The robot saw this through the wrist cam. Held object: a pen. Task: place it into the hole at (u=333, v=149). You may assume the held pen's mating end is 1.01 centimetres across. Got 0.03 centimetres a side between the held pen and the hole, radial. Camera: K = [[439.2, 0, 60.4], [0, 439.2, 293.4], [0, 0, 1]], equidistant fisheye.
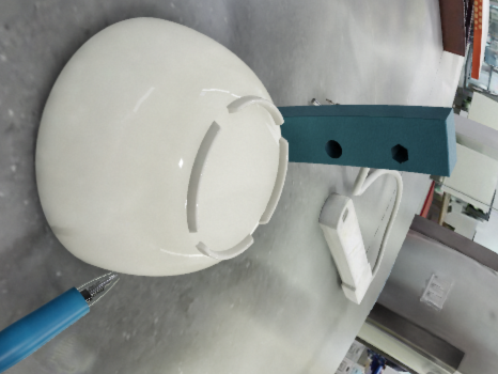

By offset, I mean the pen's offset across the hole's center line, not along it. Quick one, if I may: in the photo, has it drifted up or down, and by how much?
Up, 13.9 mm
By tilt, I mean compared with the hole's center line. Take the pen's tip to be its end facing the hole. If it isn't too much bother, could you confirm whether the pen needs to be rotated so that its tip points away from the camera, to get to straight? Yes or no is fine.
Yes
